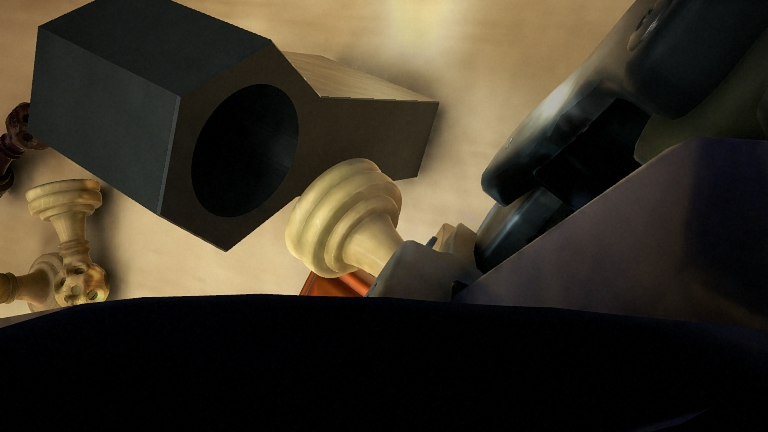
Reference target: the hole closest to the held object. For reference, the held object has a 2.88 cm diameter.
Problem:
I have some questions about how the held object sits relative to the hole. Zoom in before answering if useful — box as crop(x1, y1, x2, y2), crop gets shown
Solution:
crop(70, 0, 460, 390)
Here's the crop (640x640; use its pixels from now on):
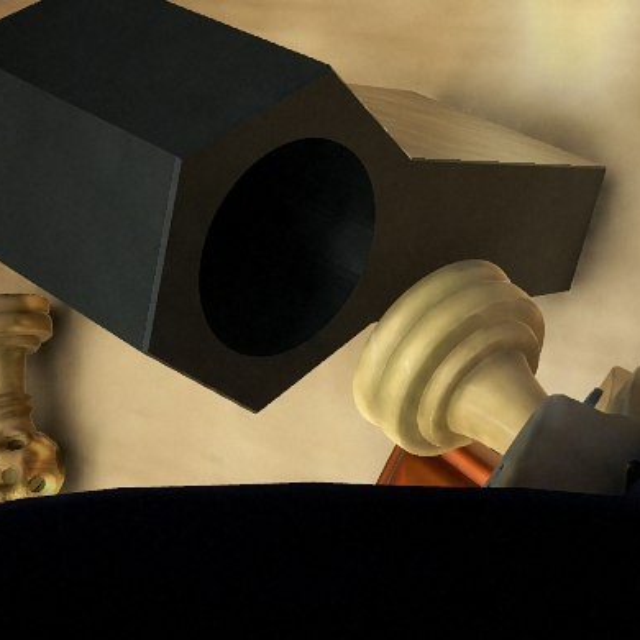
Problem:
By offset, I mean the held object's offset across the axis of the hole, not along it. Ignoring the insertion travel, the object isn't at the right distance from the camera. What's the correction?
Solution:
Bring it closer to the camera.
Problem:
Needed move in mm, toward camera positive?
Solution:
18.8 mm
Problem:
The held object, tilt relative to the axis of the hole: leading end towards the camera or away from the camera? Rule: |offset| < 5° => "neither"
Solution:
neither
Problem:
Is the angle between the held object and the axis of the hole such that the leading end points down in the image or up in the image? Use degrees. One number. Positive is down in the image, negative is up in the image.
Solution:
-12
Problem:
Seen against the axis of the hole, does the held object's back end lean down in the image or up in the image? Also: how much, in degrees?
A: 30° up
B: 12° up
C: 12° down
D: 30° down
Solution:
C
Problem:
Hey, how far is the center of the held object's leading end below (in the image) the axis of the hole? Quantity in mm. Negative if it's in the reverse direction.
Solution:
2.4
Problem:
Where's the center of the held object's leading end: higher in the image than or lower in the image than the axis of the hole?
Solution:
lower
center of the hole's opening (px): (293, 250)
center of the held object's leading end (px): (433, 343)
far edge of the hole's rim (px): (356, 284)
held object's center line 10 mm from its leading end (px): (478, 383)
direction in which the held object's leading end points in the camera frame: [-0.66, -0.57, 0.49]
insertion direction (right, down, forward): [-0.78, -0.40, 0.48]
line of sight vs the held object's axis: 57°
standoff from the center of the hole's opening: 14.7 mm
